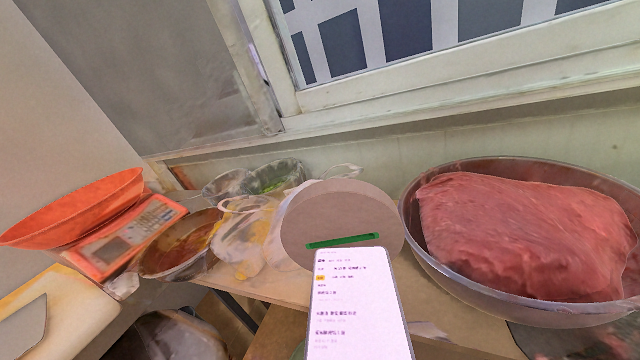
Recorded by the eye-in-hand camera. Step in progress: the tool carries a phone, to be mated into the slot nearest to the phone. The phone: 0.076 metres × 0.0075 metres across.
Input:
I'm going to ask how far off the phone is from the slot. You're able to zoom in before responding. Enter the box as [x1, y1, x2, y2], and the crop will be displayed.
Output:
[240, 170, 430, 360]
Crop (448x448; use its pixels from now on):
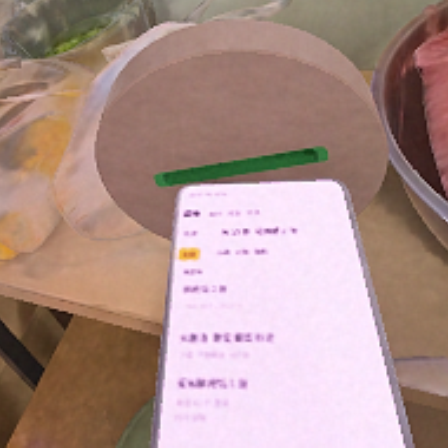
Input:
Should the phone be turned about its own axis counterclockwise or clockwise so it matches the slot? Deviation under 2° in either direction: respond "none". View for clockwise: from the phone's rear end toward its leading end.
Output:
counterclockwise
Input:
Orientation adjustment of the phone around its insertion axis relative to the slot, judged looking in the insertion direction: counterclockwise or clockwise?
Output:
counterclockwise
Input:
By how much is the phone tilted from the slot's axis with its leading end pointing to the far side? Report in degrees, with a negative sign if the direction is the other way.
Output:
1.3
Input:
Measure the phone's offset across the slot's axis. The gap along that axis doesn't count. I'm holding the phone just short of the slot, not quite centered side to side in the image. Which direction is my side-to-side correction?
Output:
Leftward.
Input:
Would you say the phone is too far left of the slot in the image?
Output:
No
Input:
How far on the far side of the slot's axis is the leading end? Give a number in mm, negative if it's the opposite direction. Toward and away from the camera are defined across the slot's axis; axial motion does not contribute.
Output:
-8.7
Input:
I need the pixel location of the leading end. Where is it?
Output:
(259, 184)
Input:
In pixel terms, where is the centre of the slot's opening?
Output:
(238, 167)
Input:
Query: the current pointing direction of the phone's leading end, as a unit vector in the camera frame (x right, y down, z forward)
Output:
[0.06, -0.52, 0.85]
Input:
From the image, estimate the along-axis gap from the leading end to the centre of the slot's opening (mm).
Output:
17.8 mm
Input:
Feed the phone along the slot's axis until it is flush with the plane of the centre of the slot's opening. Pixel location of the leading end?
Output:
(258, 154)
